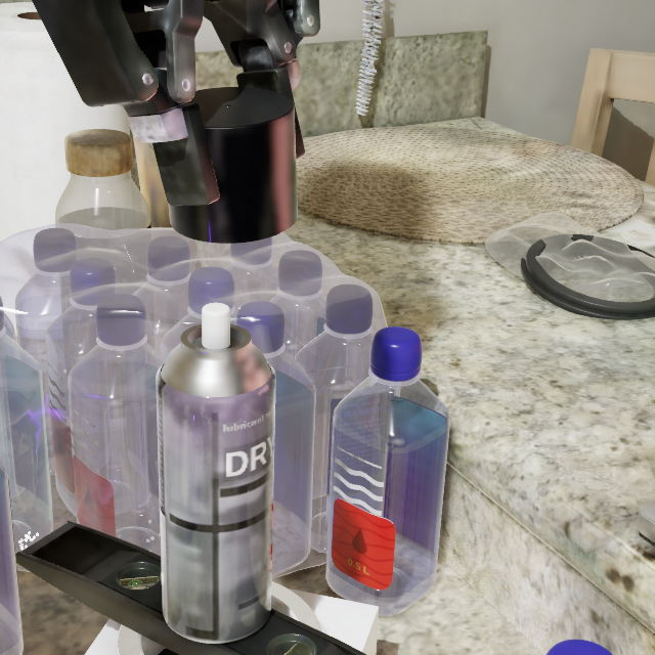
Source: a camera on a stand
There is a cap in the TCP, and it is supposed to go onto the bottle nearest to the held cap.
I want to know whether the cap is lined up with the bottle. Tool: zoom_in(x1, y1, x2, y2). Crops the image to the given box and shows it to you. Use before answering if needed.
zoom_in(90, 120, 390, 420)
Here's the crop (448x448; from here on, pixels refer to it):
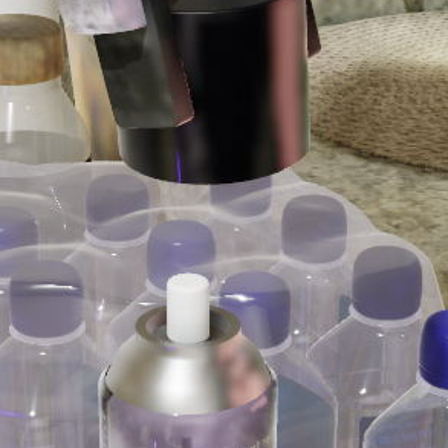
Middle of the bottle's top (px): (188, 280)
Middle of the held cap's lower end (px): (215, 145)
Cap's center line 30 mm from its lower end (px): (208, 39)
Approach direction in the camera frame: [-0.04, 0.91, 0.42]

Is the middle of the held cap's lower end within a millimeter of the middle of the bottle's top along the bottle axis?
No
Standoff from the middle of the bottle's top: 40.9 mm
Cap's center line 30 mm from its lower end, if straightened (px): (215, 37)
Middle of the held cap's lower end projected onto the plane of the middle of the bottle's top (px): (214, 283)

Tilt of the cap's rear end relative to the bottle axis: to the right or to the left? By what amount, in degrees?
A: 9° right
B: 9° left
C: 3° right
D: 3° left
D

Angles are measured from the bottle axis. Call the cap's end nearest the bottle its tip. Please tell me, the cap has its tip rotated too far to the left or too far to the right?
Too far to the right.

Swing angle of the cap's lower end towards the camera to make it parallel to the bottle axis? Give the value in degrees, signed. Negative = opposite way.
4

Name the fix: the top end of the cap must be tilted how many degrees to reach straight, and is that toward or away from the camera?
4 degrees away from the camera

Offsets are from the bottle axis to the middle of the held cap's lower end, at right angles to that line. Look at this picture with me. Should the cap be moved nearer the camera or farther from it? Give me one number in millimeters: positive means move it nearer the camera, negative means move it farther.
-2.5 mm

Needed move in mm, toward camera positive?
-2.5 mm
